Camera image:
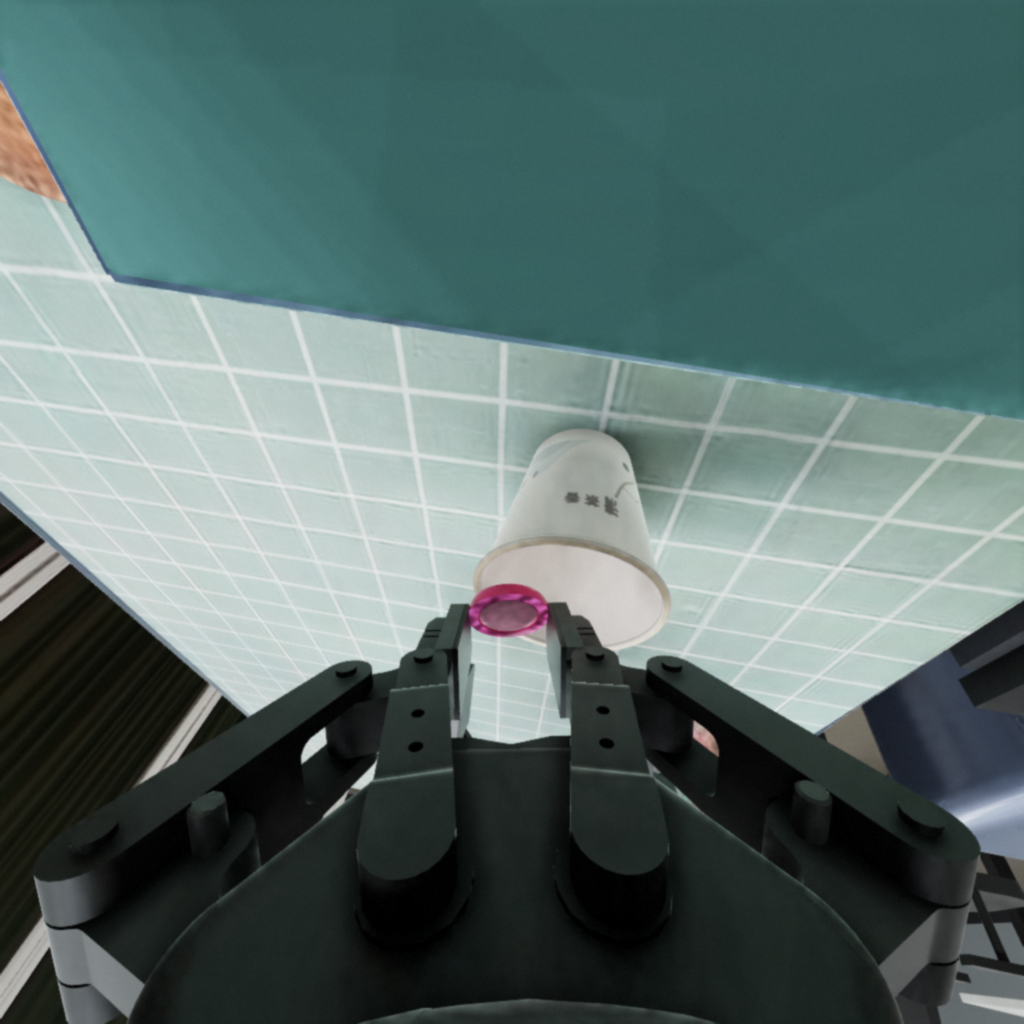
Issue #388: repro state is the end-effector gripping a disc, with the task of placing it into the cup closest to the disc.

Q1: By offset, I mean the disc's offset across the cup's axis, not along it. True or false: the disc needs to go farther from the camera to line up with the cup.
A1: True
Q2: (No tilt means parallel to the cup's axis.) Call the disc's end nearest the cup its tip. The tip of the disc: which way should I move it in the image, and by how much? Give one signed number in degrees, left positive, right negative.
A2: -11°
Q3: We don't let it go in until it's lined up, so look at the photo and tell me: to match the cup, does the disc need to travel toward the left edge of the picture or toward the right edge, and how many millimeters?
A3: Toward the right edge, 21.9 mm
